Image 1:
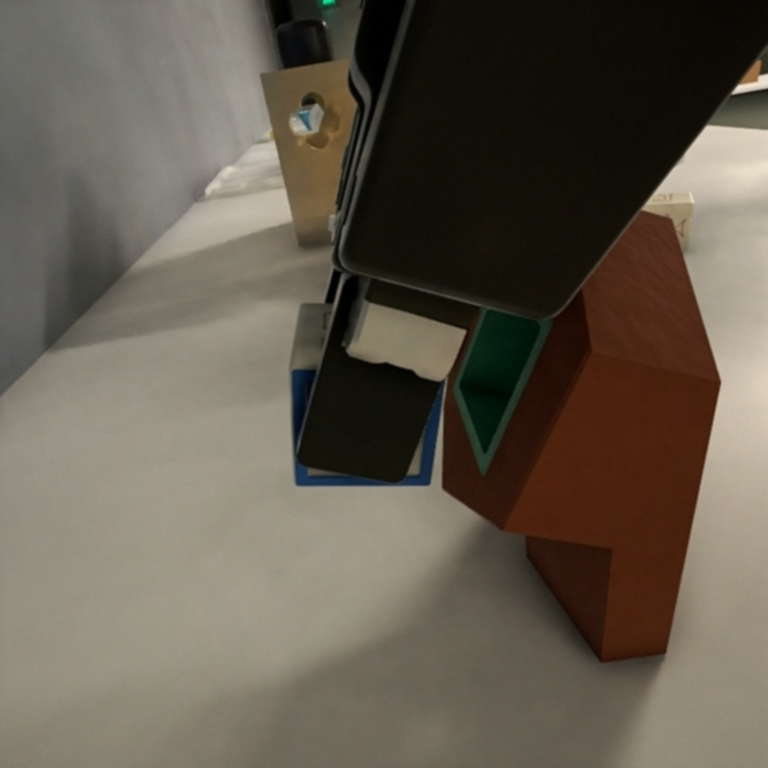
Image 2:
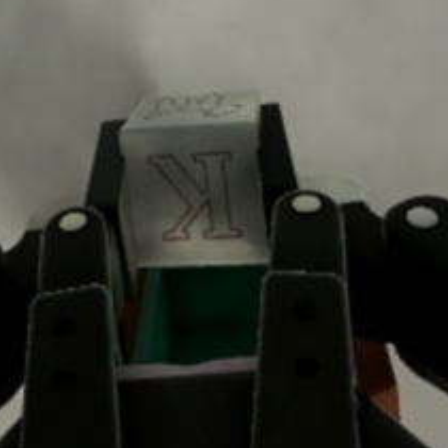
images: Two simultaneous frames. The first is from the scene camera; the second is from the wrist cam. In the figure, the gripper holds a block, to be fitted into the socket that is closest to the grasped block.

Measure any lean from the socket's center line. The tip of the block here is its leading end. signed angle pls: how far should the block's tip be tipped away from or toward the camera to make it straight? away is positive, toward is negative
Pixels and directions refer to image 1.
+4°
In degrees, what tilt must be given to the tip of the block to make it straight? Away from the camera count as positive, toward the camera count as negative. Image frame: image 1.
+4°
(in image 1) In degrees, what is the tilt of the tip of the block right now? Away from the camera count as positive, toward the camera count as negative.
-4°
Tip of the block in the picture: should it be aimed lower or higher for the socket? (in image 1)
lower
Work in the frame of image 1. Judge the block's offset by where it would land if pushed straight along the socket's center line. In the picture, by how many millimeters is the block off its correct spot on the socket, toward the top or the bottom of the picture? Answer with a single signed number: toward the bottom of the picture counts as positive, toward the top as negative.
+10 mm
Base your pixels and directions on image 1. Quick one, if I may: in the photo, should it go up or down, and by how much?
Up, 10 mm
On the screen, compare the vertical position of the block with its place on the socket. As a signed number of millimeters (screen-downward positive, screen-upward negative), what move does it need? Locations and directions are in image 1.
-10 mm
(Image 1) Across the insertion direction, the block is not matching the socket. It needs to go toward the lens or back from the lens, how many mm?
Toward the lens, 3 mm.
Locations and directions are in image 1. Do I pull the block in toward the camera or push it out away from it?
Pull it in toward the camera, 3 mm.
